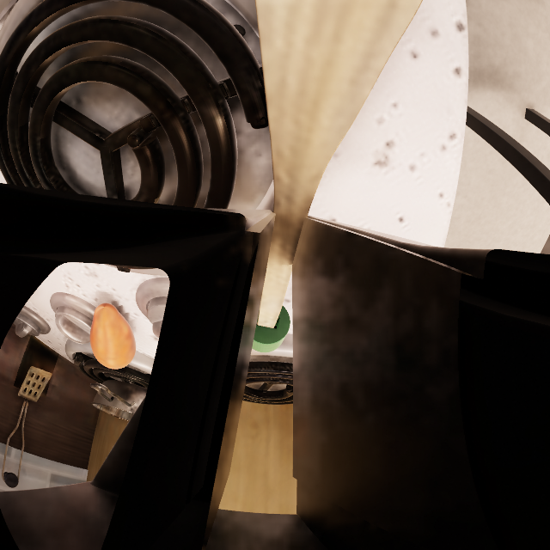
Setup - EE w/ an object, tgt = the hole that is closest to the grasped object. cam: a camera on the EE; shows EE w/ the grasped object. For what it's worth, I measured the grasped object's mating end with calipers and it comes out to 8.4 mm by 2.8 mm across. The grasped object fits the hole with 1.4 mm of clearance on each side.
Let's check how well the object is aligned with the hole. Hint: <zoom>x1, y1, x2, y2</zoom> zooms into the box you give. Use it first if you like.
<zoom>230, 270, 330, 370</zoom>
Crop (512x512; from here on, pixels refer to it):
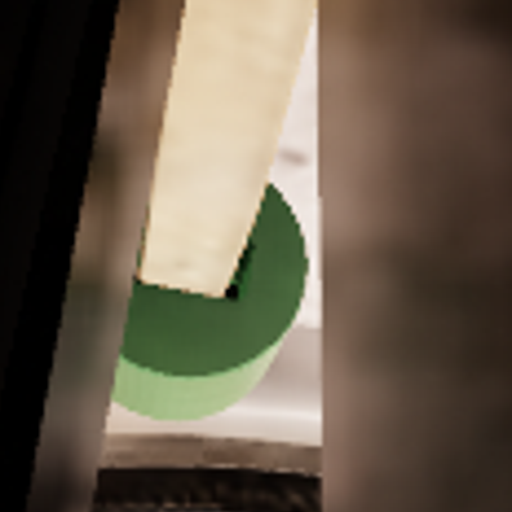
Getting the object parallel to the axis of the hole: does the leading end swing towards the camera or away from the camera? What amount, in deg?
away, 12°
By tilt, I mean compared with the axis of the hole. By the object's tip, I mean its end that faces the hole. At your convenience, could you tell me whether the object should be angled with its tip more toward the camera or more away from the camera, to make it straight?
Away
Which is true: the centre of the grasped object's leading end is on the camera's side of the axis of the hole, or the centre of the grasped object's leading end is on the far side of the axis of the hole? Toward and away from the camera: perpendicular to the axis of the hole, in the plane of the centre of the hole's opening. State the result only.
camera's side
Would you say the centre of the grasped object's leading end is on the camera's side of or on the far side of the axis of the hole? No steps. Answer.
camera's side
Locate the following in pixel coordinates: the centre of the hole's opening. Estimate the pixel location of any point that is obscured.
x=188, y=260
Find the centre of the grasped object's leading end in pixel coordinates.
x=183, y=275
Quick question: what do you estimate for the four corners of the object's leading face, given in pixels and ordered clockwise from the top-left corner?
x=143, y=252, x=229, y=271, x=224, y=298, x=136, y=280
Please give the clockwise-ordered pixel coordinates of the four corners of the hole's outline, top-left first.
x=132, y=219, x=255, y=242, x=245, y=302, x=120, y=279
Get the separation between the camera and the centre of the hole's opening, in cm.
12.9 cm
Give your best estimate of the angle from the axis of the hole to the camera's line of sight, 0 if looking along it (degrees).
16°
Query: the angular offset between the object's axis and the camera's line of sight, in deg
27°
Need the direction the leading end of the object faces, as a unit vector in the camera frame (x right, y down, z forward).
[-0.12, 0.60, 0.79]
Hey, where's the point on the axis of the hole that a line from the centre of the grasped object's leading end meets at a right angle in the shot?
x=191, y=248
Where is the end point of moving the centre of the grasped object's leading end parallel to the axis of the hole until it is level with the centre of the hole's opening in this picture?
x=181, y=287
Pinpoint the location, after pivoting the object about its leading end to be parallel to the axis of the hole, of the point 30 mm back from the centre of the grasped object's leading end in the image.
x=208, y=160
